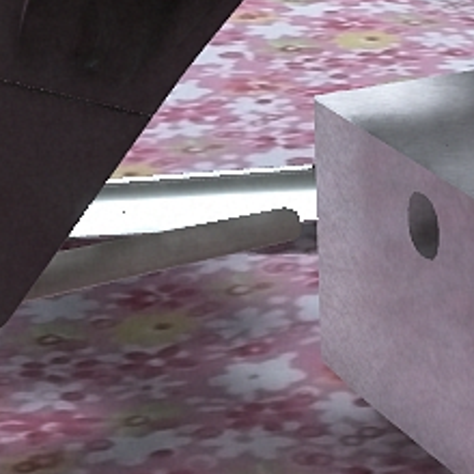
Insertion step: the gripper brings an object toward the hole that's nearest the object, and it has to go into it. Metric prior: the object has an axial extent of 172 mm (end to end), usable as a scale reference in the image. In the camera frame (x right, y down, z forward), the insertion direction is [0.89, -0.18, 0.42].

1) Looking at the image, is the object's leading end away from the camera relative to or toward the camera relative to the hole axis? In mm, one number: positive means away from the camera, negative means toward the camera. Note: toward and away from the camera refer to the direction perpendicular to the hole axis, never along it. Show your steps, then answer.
Leading end at [294, 222], hole at [423, 225]
Gap along the axis ≈ 18.3 mm
Pushed straight in, it lands at [416, 199]
Its miss has a component of 1.4 px away from the camera
Scale that way ≈ 3.16 px/mm
Offset = 1.4 / 3.16 = 0.4 mm
Answer: 0.4
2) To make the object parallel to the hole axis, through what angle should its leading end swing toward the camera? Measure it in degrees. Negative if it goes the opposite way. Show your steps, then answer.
If it were straight, the object would be seen about 67° from end-on
It's seen about 65° from end-on
Its rear end leans 67 - 65 = 2° toward the camera, so its leading end points away from the camera
Answer: 2
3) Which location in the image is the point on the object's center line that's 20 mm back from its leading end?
[158, 251]
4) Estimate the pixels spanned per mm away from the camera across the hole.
3.2
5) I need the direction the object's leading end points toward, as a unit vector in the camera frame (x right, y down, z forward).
[0.87, -0.20, 0.46]
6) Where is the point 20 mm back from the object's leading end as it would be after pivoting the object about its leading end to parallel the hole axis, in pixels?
[154, 248]
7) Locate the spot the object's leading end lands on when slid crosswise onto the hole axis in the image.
[301, 249]
